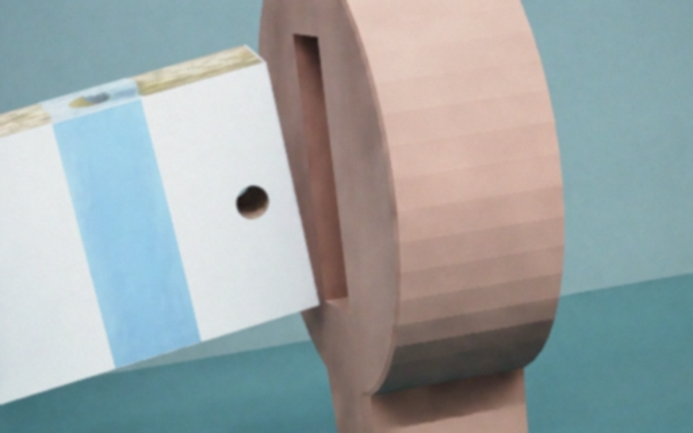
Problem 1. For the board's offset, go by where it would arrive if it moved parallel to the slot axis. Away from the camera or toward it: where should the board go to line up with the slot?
Toward it

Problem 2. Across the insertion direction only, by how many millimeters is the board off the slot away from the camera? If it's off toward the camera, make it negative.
+10 mm

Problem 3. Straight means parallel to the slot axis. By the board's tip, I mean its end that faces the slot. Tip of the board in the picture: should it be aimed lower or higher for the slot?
lower

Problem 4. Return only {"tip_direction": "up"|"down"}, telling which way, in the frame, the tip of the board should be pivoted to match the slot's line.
{"tip_direction": "down"}

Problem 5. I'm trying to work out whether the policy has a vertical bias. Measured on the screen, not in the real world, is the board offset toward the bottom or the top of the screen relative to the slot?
Top

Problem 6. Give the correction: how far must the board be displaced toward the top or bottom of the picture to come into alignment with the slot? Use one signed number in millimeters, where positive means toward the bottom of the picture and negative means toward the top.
+1 mm

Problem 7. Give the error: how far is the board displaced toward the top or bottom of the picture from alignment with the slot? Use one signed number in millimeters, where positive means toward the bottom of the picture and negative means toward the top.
-1 mm

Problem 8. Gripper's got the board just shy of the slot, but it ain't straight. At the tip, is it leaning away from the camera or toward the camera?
Toward

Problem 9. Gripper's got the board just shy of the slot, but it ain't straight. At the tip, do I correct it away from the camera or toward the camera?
Away
